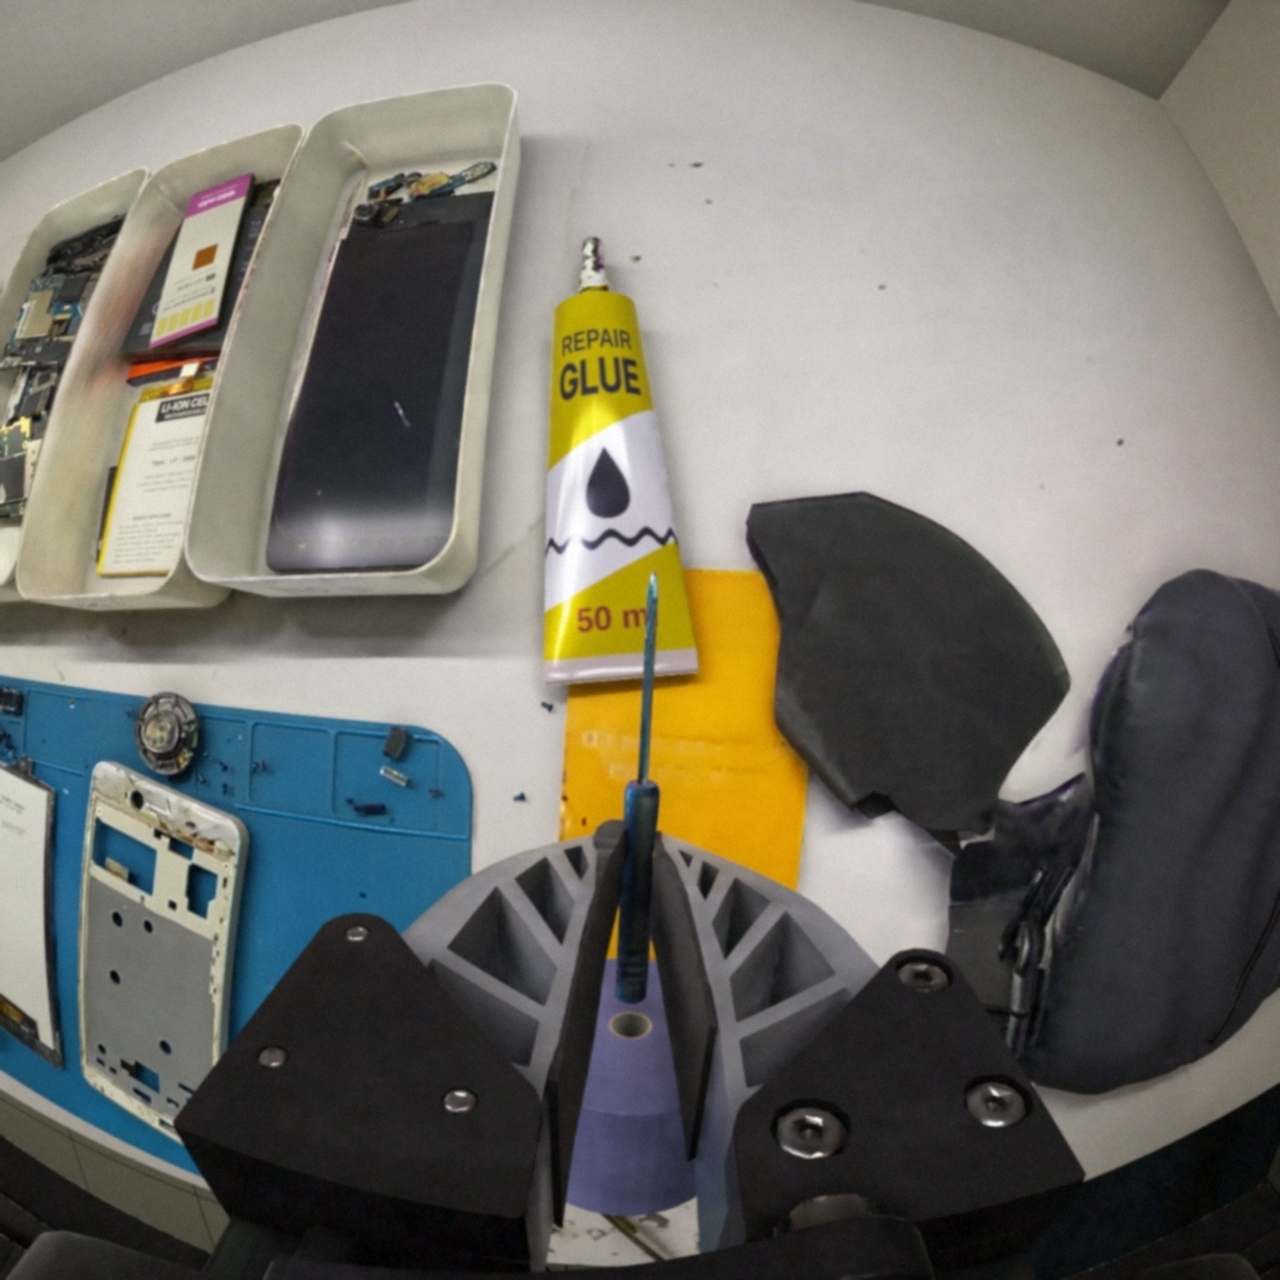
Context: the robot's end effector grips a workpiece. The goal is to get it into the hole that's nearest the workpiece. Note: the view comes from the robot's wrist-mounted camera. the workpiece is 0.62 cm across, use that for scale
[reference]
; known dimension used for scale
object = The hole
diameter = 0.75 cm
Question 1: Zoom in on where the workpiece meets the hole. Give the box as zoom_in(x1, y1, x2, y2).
zoom_in(550, 880, 770, 1100)
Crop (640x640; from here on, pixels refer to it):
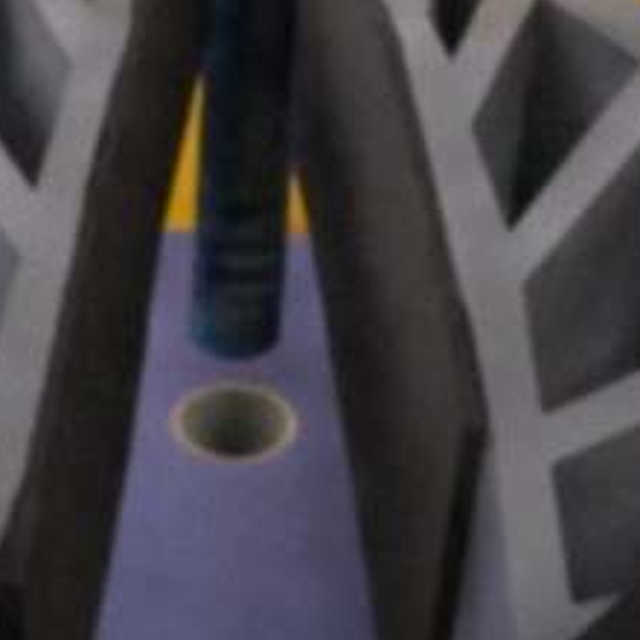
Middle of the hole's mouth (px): x=233, y=422
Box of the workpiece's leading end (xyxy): [188, 313, 281, 365]
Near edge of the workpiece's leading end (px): x=233, y=365
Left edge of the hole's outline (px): x=179, y=418
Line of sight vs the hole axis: 48°
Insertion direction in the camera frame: [-0.05, 0.99, 0.14]
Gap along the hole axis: 8 mm
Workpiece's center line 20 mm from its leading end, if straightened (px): x=249, y=97
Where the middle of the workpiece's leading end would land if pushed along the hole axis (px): x=230, y=419
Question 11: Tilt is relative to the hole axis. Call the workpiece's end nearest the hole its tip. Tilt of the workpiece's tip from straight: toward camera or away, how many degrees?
Toward, 3°
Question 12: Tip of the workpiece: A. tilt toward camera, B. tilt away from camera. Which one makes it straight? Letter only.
B
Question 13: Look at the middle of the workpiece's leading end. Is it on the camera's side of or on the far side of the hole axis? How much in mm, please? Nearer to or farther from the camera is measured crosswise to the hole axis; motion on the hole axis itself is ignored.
0 mm
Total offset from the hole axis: 0 mm
